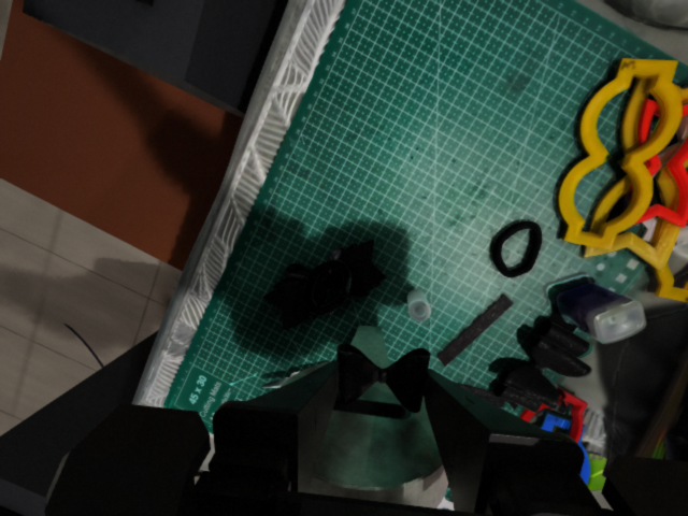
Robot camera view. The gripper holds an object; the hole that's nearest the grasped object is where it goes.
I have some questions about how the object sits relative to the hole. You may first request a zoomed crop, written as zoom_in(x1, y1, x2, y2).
zoom_in(280, 280, 510, 510)
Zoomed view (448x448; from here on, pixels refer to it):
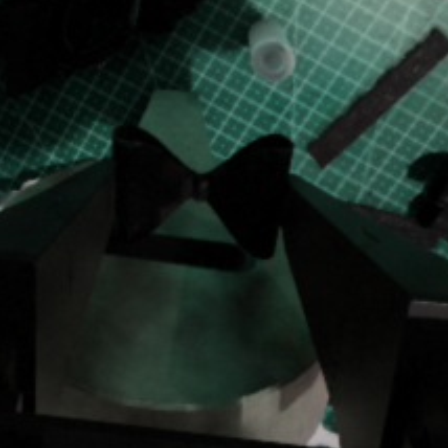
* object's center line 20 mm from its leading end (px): (198, 181)
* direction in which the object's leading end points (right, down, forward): [-0.04, 0.96, 0.27]
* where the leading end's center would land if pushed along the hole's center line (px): (192, 252)
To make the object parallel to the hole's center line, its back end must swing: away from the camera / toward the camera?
away
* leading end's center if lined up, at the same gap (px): (159, 238)
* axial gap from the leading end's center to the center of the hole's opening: 3.1 mm
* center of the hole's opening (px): (158, 247)
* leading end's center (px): (193, 243)
